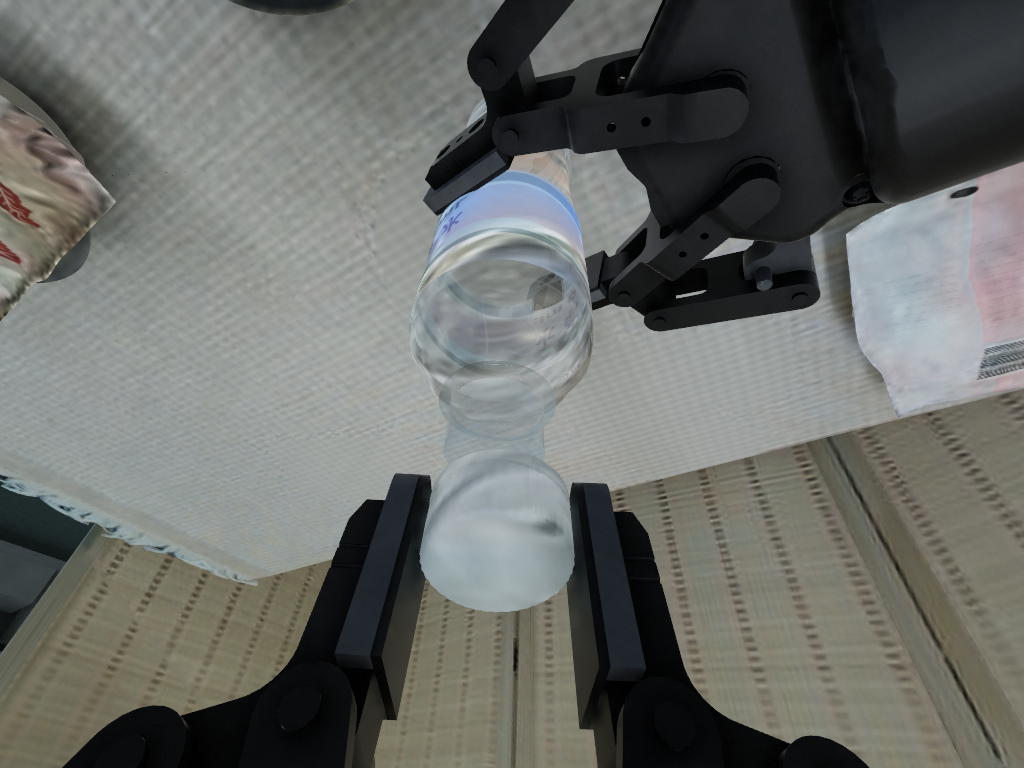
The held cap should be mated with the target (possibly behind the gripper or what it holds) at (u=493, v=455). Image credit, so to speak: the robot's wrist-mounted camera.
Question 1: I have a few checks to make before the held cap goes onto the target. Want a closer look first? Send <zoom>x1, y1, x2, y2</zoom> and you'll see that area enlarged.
<zoom>360, 310, 690, 640</zoom>
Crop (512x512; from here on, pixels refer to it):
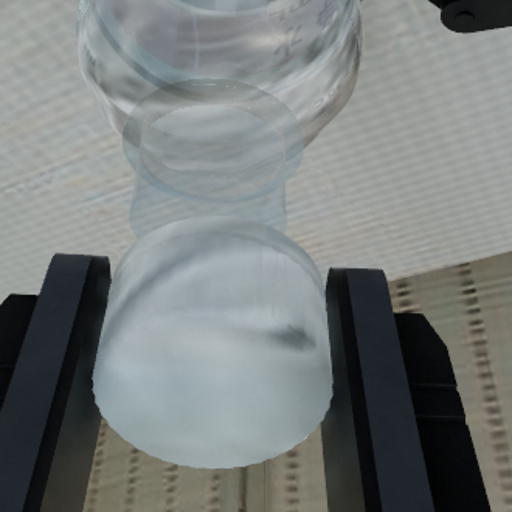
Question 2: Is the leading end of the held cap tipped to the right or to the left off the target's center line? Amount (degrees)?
1 degree left
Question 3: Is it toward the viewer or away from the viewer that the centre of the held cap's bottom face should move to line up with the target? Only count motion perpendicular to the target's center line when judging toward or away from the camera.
away
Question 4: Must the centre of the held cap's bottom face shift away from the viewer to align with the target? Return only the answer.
yes
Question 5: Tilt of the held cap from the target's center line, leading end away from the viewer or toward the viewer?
away
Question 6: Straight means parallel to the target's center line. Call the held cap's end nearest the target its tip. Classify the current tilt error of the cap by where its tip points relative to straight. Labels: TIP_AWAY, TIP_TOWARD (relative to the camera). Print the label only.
TIP_AWAY
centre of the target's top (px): (207,225)
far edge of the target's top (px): (205,268)
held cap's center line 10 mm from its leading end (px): (215,357)
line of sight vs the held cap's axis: 46 degrees
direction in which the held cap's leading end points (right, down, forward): [0.01, -0.52, 0.86]
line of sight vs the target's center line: 55 degrees
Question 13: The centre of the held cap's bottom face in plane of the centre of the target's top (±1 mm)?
no
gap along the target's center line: 15 mm
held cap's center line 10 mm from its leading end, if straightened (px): (213,368)
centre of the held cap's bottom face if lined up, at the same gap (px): (200,310)
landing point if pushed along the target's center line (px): (222,215)
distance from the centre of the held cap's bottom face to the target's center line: 4 mm
